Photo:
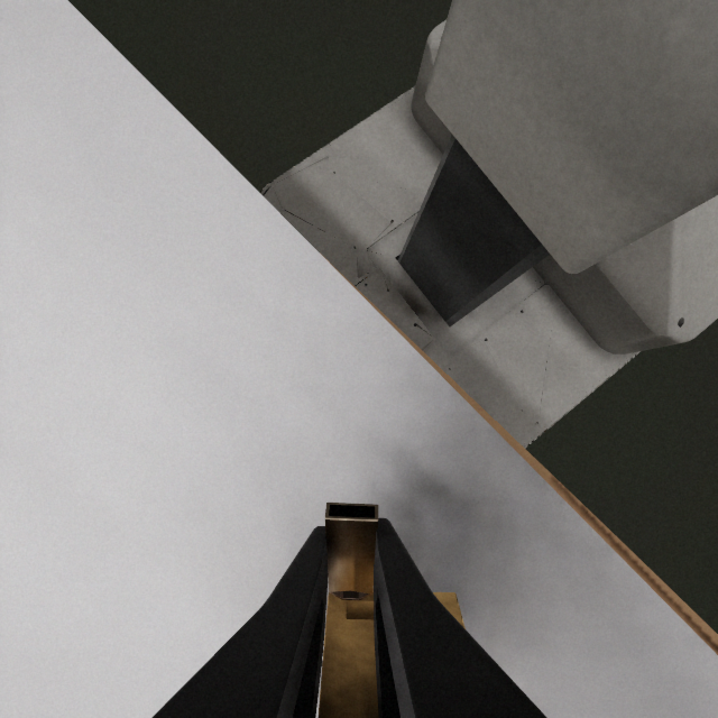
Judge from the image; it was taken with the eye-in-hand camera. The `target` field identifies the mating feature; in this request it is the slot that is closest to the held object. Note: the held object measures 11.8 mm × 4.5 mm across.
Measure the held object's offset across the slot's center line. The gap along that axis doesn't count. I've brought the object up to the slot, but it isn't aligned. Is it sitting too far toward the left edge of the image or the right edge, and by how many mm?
The left edge, 5.6 mm
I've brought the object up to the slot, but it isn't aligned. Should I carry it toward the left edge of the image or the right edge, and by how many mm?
The right edge, 5.6 mm
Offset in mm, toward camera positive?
-3.2 mm
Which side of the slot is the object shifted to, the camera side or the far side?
The far side, 3.2 mm.
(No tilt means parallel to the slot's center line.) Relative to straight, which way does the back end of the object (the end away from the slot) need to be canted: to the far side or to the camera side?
Far side
